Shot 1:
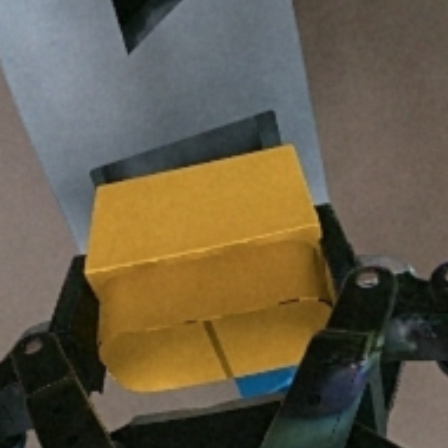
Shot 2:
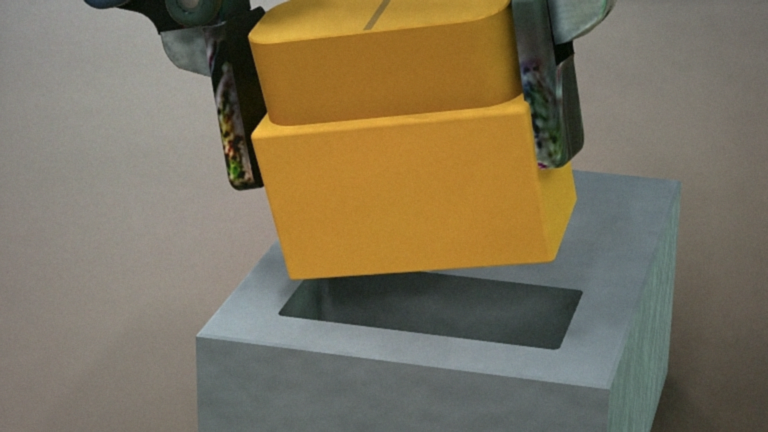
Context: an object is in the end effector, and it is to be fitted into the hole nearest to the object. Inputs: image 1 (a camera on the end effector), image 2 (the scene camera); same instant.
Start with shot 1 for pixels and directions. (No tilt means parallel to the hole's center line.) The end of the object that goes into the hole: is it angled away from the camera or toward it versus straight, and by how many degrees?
Toward the camera, 6°

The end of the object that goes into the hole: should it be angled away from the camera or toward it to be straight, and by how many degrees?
Away from the camera, 6°

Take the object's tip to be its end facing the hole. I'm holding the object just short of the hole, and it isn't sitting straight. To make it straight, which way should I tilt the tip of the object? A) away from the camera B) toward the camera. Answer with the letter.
A

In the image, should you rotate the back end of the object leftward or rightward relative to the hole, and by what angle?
Rightward, 12°

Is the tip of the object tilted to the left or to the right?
The tip is tilted to the right.
